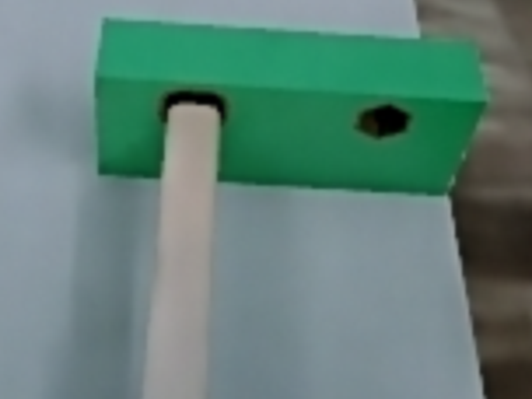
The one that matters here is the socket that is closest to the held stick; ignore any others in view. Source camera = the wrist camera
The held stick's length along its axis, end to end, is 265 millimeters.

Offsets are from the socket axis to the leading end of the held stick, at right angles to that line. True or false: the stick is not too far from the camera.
False
